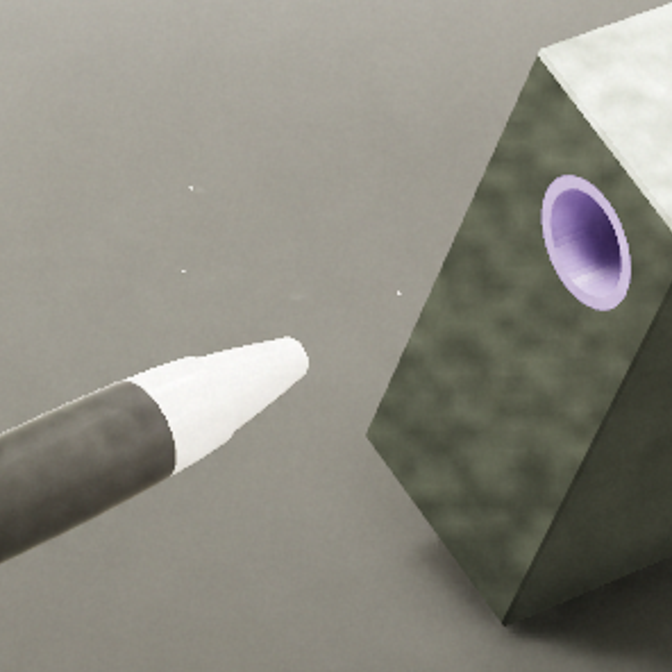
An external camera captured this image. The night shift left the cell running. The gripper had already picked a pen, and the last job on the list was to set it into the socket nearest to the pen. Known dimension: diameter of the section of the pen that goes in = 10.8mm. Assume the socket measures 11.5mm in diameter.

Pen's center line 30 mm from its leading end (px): [48, 476]

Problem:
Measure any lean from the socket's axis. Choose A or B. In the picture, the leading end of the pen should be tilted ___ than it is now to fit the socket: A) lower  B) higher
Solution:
A

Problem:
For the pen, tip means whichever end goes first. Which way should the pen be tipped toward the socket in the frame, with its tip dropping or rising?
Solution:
dropping
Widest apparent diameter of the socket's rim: 114 px
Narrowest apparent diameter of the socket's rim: 63 px
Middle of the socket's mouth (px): [585, 242]
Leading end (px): [297, 355]
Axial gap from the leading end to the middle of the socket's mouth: 3.3 cm

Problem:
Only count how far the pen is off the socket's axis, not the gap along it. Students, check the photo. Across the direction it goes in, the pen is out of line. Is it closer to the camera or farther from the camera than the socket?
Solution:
Farther

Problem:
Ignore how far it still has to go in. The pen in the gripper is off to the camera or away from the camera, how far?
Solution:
Away from the camera, 5 mm.
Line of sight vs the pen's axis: 62°
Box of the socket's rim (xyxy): [550, 188, 621, 297]
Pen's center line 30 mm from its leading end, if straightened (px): [42, 452]
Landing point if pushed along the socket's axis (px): [561, 254]
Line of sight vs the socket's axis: 57°
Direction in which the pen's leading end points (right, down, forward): [0.73, -0.37, 0.58]
